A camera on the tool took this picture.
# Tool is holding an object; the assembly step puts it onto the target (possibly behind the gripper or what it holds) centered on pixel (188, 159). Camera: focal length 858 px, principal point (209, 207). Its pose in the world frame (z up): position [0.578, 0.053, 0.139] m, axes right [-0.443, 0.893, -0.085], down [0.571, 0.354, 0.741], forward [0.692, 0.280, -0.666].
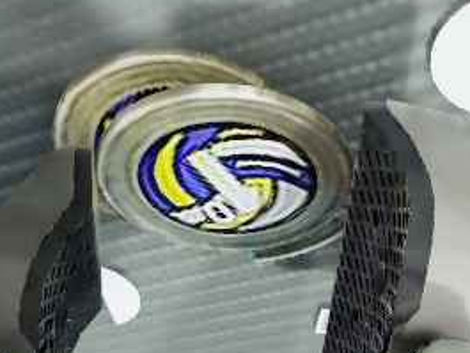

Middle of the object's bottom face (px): (232, 178)
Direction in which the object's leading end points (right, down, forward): [0.06, -0.81, 0.58]
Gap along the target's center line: 4.1 mm
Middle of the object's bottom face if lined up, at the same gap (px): (185, 178)
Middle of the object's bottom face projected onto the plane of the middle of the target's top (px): (234, 160)

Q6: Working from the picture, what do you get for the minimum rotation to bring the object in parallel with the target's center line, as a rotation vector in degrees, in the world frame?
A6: [4, -5, 0]

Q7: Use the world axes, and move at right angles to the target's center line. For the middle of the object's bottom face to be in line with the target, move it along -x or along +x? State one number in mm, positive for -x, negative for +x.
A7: -3.7

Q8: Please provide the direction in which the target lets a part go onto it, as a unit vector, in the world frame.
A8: [0.00, 0.00, -1.00]

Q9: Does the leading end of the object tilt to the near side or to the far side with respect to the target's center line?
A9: Near side

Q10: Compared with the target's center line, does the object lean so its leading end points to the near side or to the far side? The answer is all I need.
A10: Near side

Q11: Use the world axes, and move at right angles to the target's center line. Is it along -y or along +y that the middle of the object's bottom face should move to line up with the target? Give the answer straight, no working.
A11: -y
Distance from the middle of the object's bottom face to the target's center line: 7.4 mm
